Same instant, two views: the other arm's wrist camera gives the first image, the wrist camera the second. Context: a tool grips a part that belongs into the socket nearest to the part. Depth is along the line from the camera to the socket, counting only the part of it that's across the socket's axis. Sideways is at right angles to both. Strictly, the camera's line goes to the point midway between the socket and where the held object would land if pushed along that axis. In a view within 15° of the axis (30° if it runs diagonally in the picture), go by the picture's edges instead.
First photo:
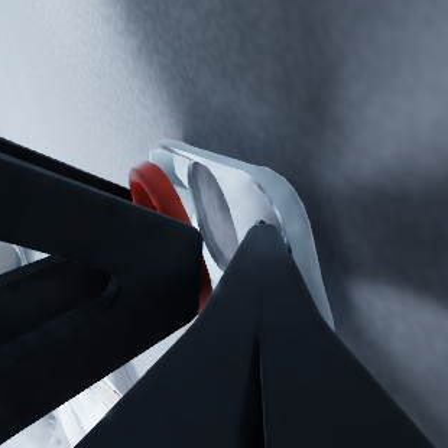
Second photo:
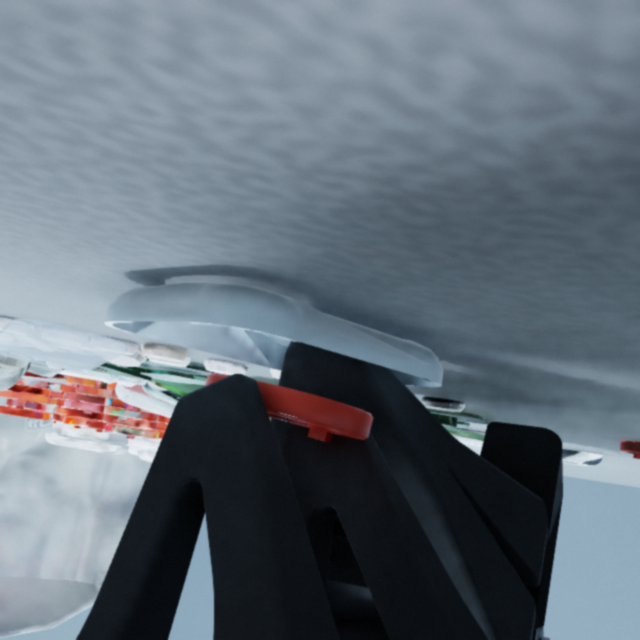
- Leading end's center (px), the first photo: (179, 232)
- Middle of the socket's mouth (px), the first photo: (221, 245)
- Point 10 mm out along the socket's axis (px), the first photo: (173, 269)
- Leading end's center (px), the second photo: (289, 393)
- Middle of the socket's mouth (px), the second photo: (282, 354)
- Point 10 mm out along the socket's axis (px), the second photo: (272, 415)
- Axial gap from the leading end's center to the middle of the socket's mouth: 0.0064 m
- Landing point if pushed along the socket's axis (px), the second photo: (295, 353)
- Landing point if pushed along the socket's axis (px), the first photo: (209, 217)
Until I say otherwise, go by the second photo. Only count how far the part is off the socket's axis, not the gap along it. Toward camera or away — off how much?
5.1 mm toward the camera.
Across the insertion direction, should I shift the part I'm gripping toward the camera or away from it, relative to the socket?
I should shift it away from the camera.
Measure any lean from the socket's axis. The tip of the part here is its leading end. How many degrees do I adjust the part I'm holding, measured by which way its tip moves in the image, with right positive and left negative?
-6°
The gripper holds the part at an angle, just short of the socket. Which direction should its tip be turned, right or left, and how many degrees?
Left, 6 degrees
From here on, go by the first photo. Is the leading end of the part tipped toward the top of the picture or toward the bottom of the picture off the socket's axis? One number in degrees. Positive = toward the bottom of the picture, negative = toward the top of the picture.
-2
